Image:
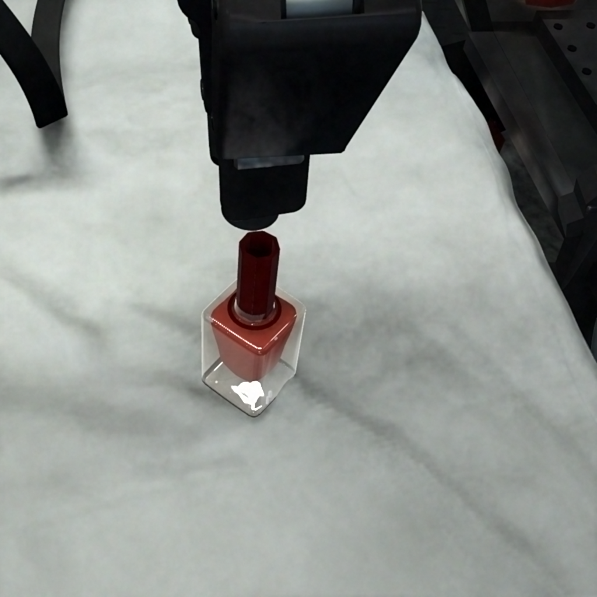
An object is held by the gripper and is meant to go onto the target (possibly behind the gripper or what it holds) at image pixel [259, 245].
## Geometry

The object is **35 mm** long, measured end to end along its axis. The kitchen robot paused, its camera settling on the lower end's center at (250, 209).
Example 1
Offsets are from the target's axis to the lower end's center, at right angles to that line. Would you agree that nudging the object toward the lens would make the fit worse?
Yes

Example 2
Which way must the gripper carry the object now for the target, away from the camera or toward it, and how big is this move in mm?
Away from the camera, 0.7 mm.
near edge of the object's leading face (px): (248, 231)
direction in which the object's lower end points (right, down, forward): [-0.11, 0.60, 0.79]
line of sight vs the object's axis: 43.8°
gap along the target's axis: 16.1 mm
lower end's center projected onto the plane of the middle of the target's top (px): (247, 246)
